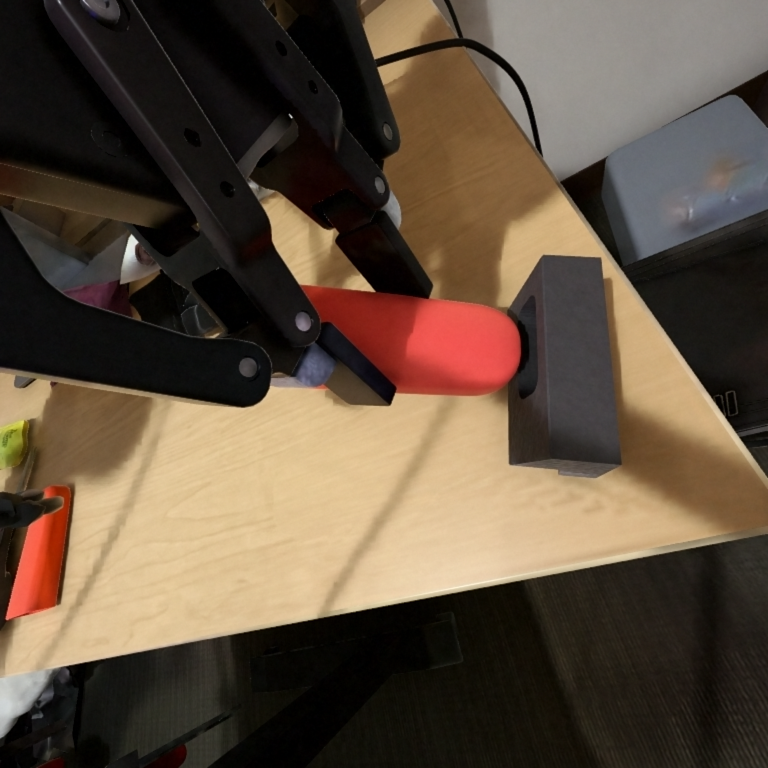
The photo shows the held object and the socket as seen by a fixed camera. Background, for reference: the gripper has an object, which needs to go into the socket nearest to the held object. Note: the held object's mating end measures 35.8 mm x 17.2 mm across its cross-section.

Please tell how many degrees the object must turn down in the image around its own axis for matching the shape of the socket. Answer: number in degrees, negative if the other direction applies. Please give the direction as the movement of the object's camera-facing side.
5

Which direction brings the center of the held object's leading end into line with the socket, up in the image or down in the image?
Up

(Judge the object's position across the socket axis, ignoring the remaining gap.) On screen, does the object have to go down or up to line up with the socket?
Up

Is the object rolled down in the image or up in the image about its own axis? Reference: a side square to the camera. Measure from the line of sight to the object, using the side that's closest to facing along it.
Up

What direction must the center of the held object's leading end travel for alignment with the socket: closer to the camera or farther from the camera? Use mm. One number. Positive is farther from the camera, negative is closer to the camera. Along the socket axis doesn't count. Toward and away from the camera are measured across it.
-5

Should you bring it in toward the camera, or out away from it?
In toward the camera
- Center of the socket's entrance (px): [526, 347]
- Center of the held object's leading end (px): [515, 353]
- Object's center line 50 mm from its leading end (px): [389, 343]
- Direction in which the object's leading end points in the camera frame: [0.99, 0.09, -0.06]
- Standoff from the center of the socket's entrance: 2 mm
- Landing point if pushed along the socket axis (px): [521, 353]
